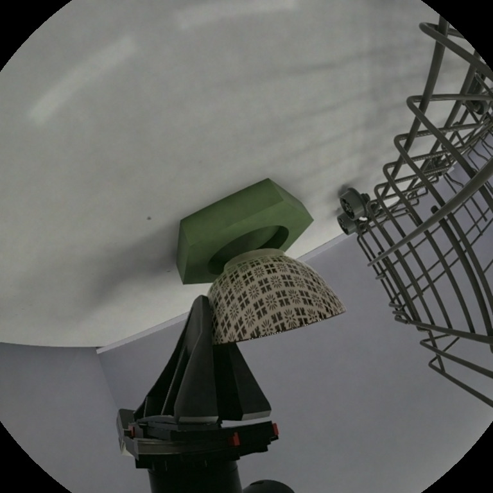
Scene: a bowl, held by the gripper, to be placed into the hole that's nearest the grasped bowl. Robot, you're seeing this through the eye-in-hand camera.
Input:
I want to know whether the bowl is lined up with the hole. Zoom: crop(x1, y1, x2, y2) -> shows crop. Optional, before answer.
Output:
crop(170, 220, 350, 400)
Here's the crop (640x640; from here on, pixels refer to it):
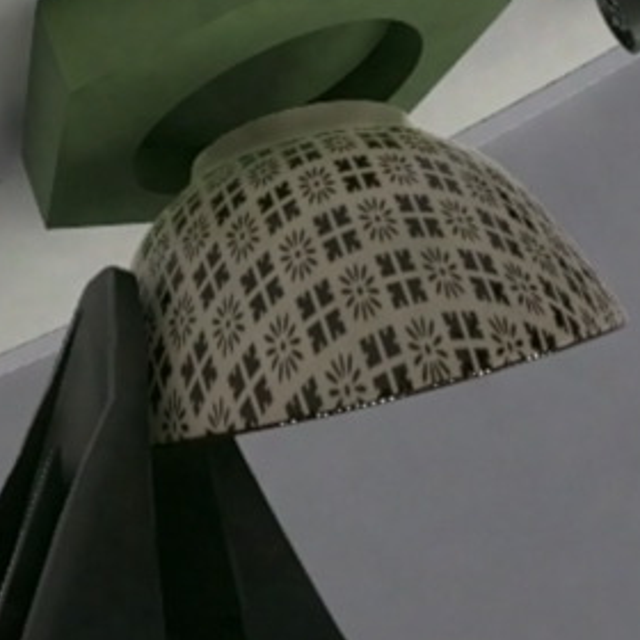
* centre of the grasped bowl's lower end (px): [302, 149]
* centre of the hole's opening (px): [282, 117]
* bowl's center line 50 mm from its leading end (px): [352, 356]
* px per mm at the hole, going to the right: 4.1
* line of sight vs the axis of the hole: 70°
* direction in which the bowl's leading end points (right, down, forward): [-0.21, -0.88, 0.42]
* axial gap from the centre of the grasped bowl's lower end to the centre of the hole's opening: 9.6 mm
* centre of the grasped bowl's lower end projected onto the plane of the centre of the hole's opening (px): [285, 115]
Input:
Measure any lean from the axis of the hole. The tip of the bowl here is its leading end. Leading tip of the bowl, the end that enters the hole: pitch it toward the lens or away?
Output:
Toward the lens
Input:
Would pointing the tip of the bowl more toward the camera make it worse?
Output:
No
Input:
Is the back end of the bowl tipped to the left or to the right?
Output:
left
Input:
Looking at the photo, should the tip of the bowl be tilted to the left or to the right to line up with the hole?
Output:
To the left.
